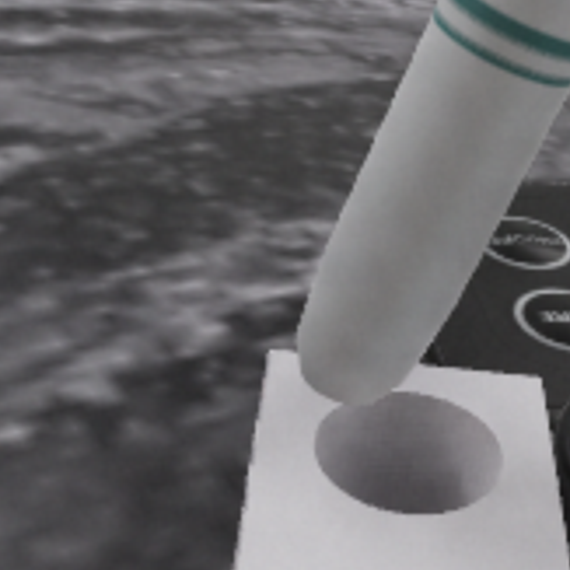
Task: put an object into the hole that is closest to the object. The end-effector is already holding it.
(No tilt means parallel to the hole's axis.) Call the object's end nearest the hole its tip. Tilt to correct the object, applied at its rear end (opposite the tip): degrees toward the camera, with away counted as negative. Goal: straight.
5.0°
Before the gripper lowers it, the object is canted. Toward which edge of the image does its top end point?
Right
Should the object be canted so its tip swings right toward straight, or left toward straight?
Right
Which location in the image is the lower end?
(337, 386)
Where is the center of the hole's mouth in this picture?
(410, 449)
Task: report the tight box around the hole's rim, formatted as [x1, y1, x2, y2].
[314, 391, 503, 514]
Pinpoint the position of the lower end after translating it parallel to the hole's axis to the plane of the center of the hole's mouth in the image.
(326, 441)
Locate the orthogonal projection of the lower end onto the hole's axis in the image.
(422, 395)
